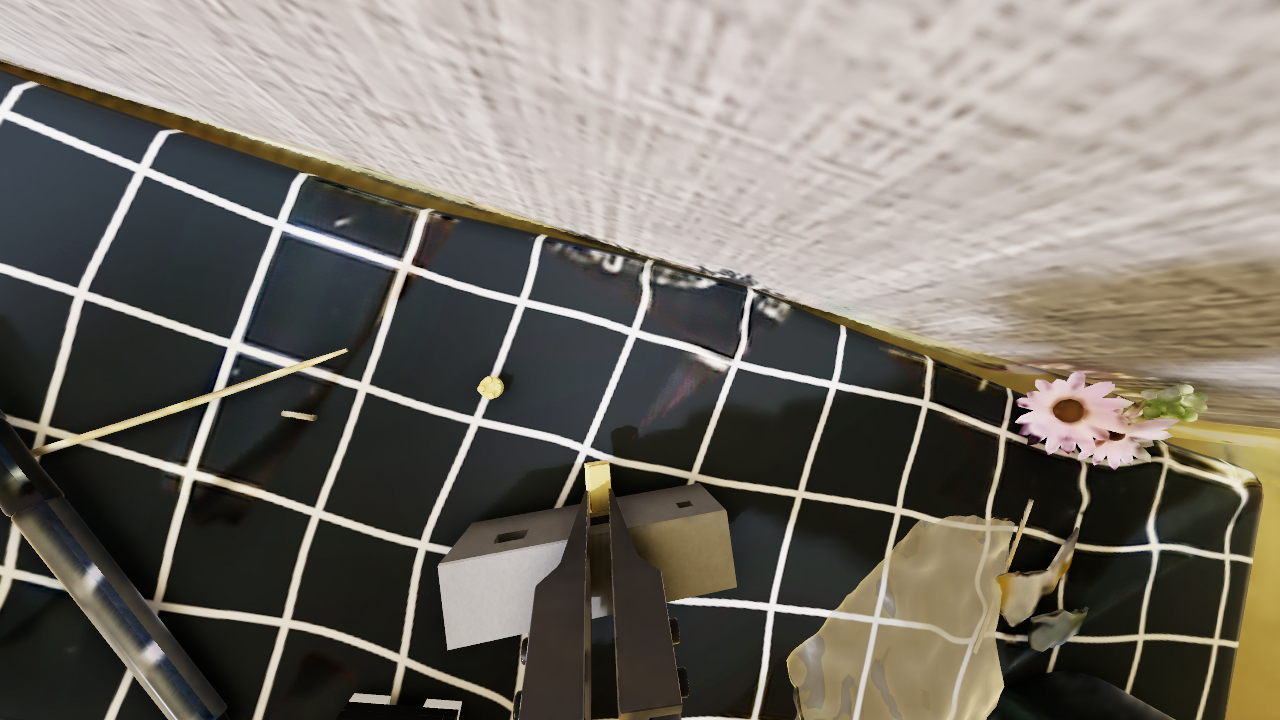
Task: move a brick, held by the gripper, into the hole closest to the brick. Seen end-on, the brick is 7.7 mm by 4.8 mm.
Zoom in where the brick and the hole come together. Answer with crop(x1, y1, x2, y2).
crop(560, 450, 660, 550)
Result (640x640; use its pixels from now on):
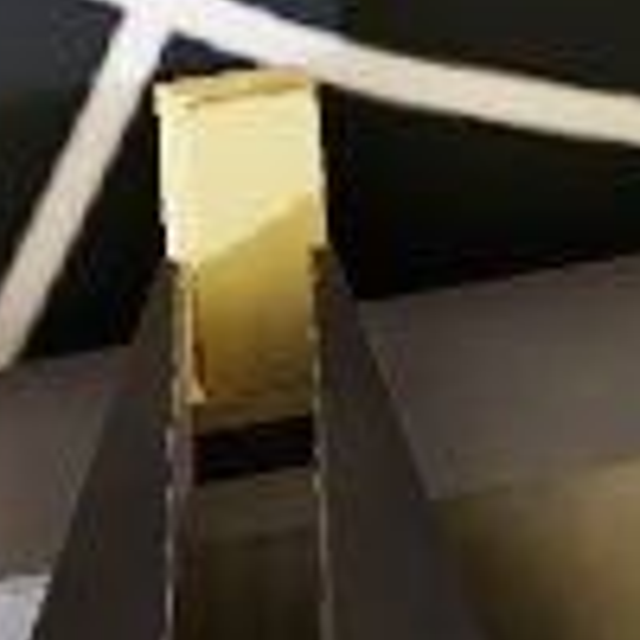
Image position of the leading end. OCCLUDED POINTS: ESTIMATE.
(258,383)
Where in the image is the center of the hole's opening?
(258,447)
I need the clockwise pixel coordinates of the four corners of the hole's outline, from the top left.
(163,439), (351,405), (359,456), (160,493)
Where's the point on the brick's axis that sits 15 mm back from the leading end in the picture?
(240,91)
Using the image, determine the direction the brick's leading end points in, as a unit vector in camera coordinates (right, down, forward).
[0.07, 1.00, -0.05]
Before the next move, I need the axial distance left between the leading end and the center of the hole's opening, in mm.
1.7 mm
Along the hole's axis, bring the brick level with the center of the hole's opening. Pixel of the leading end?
(262,416)
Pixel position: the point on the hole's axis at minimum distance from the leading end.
(254,413)
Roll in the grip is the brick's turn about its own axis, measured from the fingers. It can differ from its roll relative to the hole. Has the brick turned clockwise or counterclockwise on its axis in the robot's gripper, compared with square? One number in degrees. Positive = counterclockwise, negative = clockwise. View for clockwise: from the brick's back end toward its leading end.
16
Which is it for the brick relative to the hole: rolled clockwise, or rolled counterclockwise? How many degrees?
counterclockwise, 14 deg
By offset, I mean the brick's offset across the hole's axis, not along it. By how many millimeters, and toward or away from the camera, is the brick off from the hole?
4.0 mm away from the camera.
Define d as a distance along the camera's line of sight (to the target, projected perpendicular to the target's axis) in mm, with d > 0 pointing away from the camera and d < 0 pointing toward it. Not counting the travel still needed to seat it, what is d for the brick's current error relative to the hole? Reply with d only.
4.0
